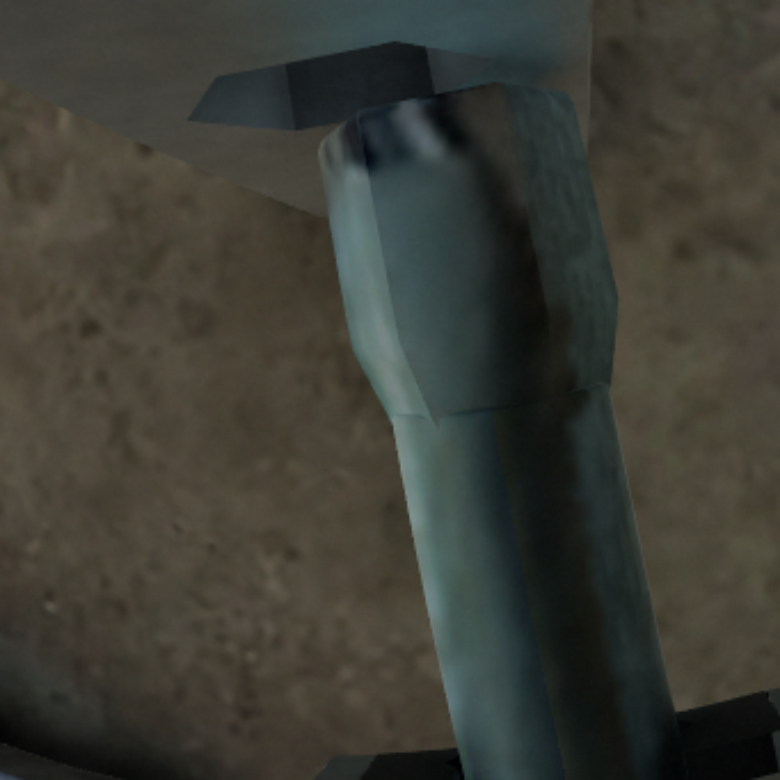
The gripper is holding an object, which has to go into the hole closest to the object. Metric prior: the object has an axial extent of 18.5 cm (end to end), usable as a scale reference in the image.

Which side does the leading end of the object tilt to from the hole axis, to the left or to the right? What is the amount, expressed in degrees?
Right, 0.9°
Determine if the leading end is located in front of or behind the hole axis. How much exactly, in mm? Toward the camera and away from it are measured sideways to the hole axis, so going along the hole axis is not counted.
Behind, 10.5 mm
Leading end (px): (442, 115)
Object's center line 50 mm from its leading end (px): (531, 586)
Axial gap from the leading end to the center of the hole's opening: 1.9 mm
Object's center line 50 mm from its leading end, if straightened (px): (539, 584)
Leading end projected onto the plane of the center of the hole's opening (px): (439, 98)
